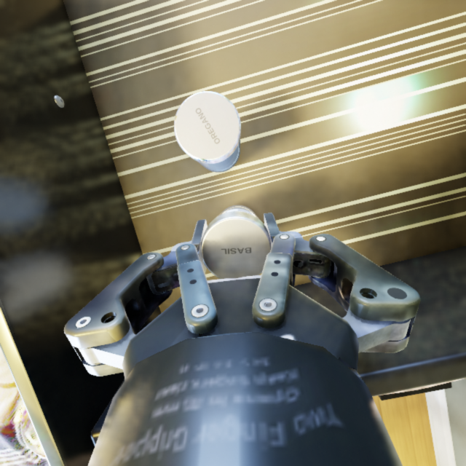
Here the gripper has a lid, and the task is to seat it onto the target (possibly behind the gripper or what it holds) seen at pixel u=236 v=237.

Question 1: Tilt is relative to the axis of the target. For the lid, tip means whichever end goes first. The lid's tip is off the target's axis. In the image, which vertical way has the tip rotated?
Up
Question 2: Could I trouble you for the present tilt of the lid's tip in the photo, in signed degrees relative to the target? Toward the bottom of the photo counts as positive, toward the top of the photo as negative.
-12°
